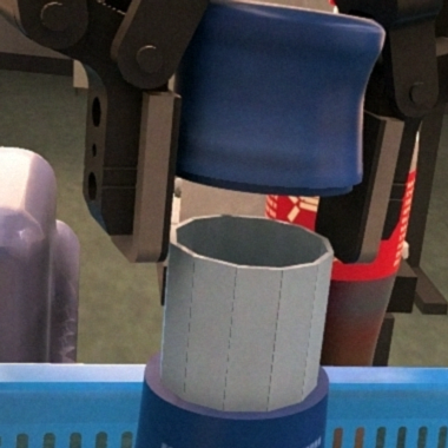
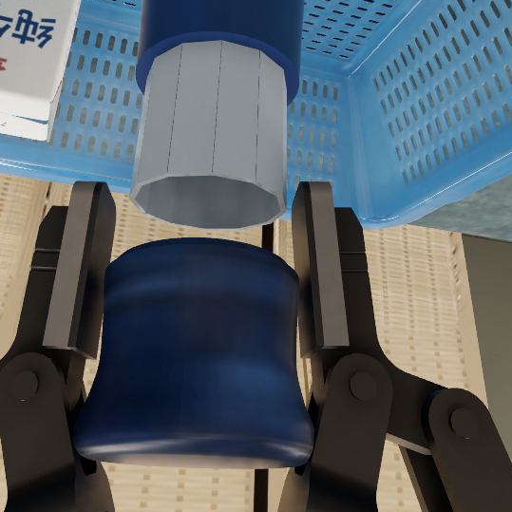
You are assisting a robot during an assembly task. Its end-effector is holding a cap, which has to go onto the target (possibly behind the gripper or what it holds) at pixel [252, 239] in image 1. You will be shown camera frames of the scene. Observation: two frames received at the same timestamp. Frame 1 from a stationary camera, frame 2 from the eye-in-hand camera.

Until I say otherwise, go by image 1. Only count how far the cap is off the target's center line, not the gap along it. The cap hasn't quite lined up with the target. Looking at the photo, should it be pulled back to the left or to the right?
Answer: It should be pulled back to the left.
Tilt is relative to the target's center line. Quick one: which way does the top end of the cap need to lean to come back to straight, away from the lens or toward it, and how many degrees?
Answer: Toward the lens, 6°
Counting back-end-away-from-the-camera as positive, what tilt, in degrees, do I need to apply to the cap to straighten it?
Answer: -6 degrees
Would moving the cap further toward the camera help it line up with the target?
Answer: No
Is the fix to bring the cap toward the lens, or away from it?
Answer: Away from the lens, 2.5 mm.
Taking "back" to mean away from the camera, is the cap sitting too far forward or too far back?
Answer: too far forward
